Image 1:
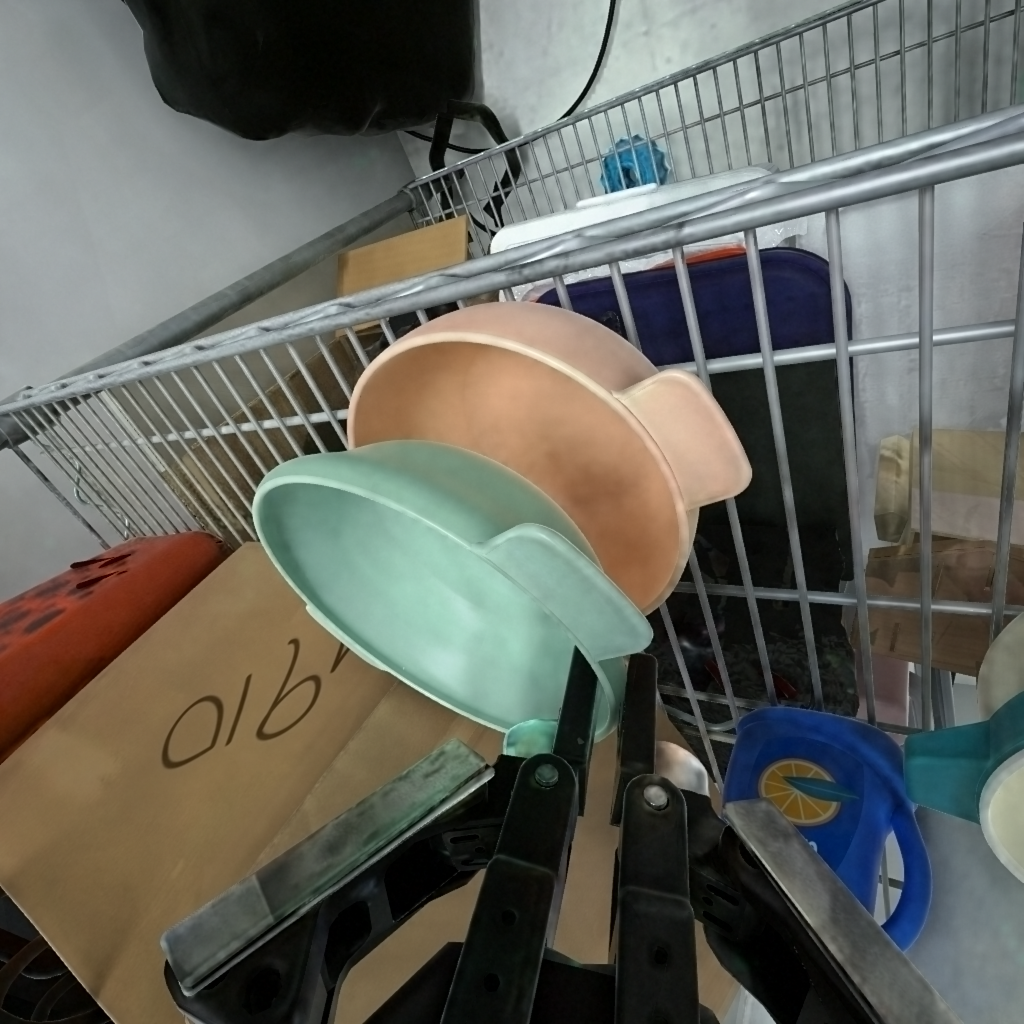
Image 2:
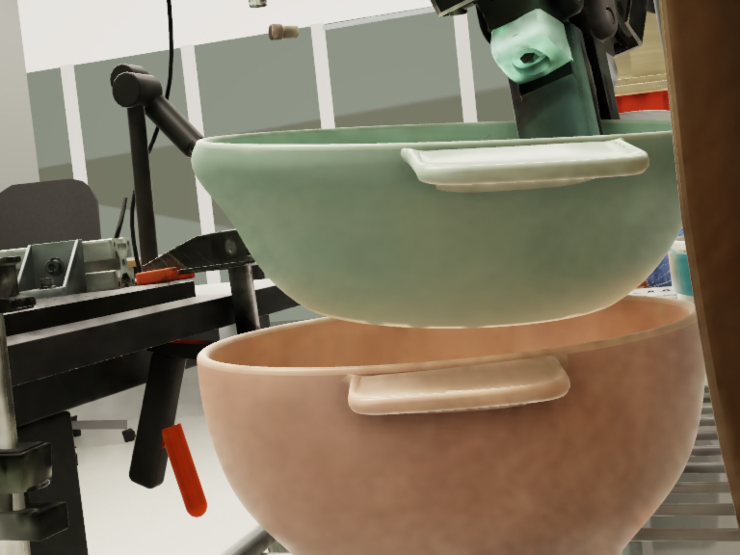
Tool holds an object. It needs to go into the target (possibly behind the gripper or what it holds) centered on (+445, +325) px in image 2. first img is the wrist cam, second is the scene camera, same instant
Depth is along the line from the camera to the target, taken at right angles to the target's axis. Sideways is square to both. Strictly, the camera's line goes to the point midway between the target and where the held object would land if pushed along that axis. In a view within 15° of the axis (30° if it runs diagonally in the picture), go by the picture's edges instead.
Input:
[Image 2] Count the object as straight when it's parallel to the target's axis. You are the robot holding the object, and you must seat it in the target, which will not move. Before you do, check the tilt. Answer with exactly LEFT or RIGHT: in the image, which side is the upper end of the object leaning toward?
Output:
RIGHT
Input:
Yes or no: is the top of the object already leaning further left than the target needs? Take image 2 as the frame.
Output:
no
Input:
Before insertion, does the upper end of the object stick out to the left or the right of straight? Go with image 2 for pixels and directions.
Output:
right
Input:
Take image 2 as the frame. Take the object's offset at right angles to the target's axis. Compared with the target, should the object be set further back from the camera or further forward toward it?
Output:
Further back
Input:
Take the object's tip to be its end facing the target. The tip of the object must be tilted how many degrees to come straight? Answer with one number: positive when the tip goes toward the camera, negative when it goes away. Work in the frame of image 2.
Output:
+6.4°
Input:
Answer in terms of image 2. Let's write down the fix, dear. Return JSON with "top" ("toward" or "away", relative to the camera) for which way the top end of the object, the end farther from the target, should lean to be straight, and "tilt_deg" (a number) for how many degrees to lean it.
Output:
{"top": "away", "tilt_deg": 6.4}
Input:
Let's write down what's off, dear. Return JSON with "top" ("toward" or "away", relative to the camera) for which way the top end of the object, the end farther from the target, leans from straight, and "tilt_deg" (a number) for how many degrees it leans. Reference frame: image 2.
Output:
{"top": "toward", "tilt_deg": 6.4}
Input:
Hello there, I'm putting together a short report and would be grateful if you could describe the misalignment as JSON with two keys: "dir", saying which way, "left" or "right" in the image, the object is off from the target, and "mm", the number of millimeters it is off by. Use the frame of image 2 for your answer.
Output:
{"dir": "right", "mm": 4}
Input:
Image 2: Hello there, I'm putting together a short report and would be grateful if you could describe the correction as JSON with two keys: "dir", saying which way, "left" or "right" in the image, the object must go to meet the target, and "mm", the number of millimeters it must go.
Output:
{"dir": "left", "mm": 4}
